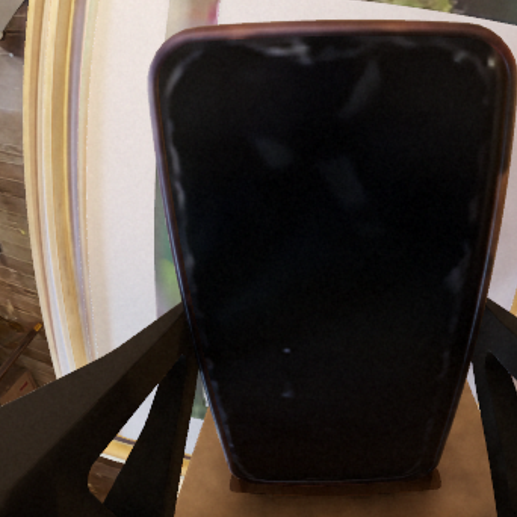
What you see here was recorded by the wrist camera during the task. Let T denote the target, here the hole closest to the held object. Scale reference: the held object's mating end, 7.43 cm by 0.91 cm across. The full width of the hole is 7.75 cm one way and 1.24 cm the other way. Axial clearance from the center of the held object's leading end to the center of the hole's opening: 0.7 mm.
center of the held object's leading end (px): (334, 478)
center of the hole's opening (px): (335, 483)
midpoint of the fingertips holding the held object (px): (336, 321)
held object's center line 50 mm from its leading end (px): (335, 399)
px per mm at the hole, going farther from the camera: 2.1
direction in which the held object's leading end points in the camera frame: [0.03, 0.94, 0.33]
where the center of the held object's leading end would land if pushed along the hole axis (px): (334, 479)
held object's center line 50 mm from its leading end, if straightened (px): (332, 386)

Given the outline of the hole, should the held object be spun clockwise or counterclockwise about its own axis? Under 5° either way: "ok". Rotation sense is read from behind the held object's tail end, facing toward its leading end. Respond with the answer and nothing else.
ok

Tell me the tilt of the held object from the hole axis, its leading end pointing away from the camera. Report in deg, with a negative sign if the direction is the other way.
7

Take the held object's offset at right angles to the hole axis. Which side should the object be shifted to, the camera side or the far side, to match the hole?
The camera side, 1.8 mm.

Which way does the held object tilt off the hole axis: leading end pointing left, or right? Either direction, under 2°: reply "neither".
neither
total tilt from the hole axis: 7°
